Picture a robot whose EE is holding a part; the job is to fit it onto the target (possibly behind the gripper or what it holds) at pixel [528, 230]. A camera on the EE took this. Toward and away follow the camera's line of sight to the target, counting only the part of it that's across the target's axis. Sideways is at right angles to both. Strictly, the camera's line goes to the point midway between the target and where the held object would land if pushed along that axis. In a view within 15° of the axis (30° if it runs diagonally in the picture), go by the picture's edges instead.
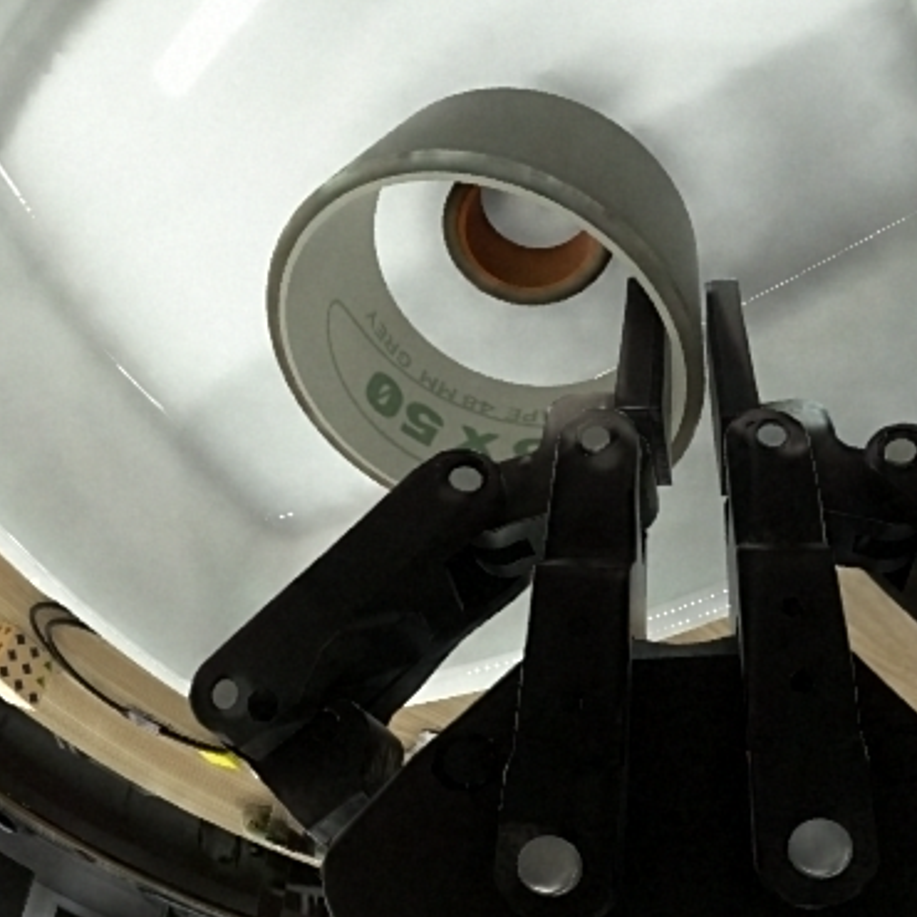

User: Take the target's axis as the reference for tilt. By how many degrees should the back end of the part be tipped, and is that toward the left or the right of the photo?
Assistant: 4°, toward the right.
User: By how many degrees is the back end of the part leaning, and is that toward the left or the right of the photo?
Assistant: 4°, toward the left.
